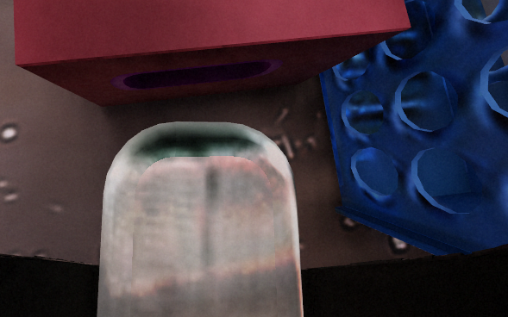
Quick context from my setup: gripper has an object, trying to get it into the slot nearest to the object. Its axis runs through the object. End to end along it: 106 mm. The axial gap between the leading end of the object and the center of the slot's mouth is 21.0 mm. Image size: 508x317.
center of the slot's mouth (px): x=198, y=76
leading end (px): x=200, y=122
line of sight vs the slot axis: 74°
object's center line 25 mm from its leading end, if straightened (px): x=211, y=197
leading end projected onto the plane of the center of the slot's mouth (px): x=193, y=63
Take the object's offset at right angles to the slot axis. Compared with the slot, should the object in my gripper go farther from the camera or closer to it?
It should go farther from the camera.
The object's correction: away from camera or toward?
Away from the camera.
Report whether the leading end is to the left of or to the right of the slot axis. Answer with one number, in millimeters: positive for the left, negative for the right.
+1.3
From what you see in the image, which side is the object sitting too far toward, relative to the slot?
The left
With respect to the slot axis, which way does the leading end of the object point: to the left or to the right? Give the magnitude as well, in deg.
right, 8°
